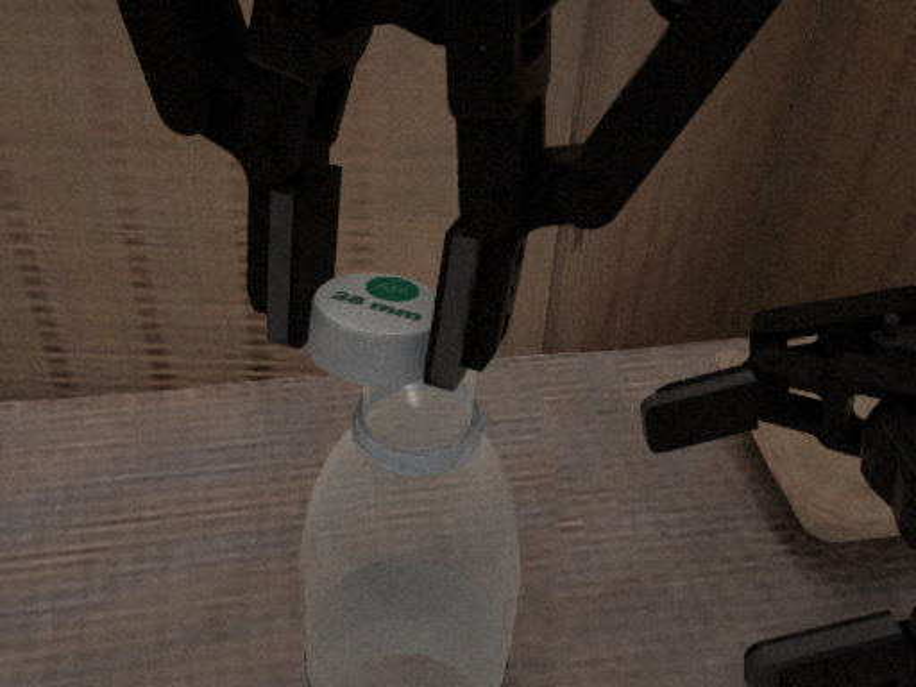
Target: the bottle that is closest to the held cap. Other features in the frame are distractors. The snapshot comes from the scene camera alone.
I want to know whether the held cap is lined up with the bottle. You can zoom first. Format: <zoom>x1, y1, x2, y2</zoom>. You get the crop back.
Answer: <zoom>250, 160, 600, 510</zoom>
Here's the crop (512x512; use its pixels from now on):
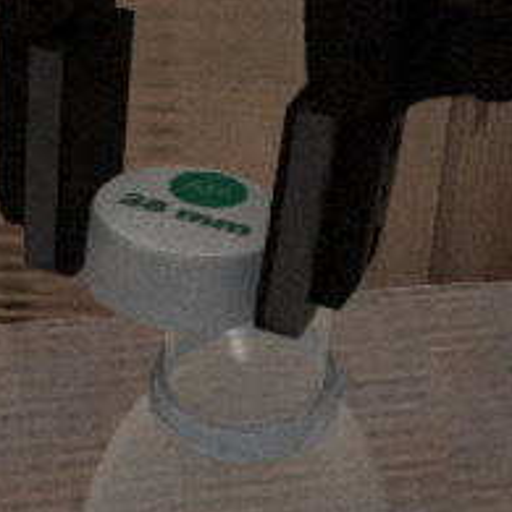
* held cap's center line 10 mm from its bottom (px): [189, 224]
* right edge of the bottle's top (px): [331, 313]

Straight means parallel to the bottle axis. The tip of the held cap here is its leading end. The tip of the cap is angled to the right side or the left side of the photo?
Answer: It is angled to the left side.

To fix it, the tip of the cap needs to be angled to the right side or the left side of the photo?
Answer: It needs to be angled to the right side.

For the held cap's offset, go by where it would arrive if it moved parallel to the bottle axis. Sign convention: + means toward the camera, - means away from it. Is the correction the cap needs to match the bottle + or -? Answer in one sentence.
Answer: The correction is +.
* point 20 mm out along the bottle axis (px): [251, 213]

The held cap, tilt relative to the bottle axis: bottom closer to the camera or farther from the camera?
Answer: closer

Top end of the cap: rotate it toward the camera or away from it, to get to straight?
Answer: Toward
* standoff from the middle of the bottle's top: 4.8 mm

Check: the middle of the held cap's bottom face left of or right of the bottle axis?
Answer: left

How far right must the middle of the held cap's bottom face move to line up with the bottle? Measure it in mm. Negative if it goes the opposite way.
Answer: 10.2
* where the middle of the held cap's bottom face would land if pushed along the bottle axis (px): [184, 303]
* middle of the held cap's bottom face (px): [183, 280]
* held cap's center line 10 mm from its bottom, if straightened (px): [183, 230]
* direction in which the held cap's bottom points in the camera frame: [-0.13, 0.86, 0.49]
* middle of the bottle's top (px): [248, 312]
